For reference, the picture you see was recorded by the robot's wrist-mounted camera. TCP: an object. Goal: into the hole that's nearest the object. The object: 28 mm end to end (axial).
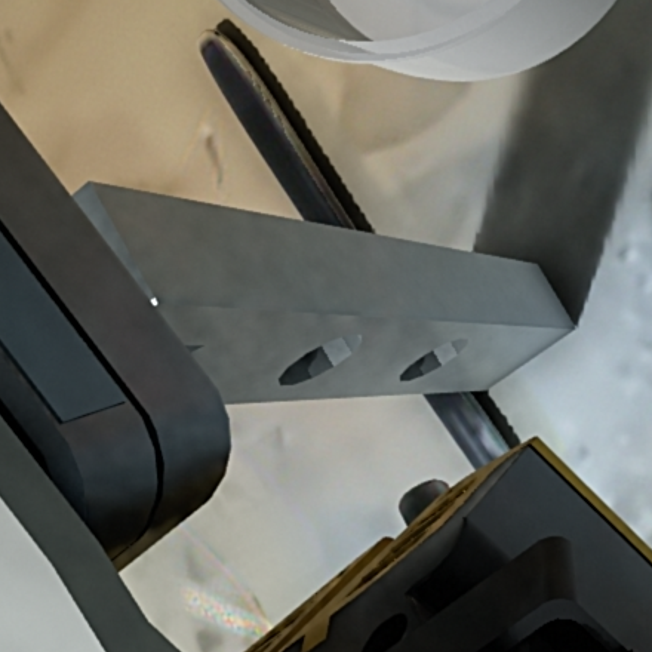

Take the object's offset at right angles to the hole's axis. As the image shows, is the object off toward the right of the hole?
Yes
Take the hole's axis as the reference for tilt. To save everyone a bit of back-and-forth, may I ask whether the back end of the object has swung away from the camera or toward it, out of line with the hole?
Toward
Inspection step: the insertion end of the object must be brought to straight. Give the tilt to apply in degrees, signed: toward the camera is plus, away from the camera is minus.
11°
